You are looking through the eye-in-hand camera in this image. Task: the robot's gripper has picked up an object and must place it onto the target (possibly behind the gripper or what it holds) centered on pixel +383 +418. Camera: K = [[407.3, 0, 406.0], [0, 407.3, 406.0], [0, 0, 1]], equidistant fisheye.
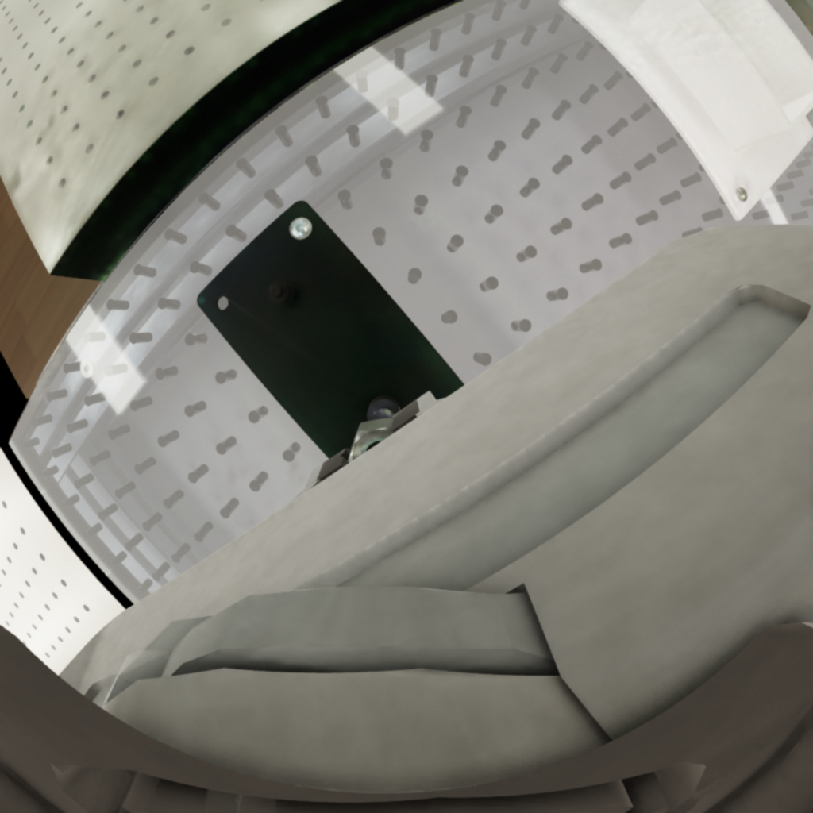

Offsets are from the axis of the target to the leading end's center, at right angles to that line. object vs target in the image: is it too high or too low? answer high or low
low
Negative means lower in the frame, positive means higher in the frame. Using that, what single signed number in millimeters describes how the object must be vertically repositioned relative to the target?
+2.3 mm
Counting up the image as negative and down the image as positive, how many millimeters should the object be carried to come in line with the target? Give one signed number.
-2.3 mm
